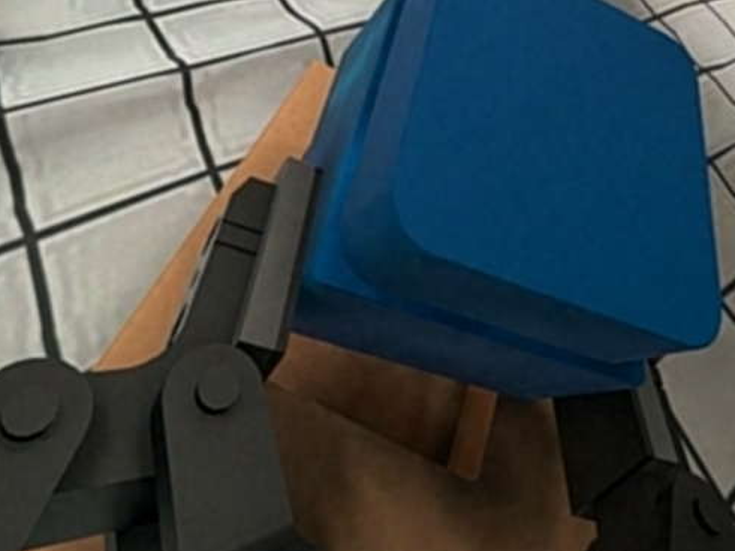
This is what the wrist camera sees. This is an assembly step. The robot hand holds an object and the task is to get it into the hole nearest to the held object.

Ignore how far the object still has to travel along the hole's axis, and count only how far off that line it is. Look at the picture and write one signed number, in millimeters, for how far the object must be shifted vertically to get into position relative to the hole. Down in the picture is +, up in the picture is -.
+7 mm

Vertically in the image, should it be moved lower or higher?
Lower

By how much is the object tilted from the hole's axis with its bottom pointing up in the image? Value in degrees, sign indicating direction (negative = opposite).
8.8

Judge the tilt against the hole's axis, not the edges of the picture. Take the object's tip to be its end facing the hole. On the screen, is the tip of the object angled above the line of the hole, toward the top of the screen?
Yes

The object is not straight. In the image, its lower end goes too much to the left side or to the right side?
left

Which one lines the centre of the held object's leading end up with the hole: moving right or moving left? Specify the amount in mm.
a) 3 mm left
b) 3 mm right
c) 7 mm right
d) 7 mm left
a

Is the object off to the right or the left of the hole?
It's off to the right.

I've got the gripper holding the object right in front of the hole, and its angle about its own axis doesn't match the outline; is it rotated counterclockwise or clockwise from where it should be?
It's rotated 11.6° counterclockwise from where it should be.

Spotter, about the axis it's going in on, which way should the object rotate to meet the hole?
Clockwise
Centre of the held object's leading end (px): (429, 210)
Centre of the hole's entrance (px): (393, 264)
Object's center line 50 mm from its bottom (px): (554, 133)
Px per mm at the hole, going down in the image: 4.2
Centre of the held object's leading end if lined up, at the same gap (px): (414, 236)
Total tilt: 12.0°
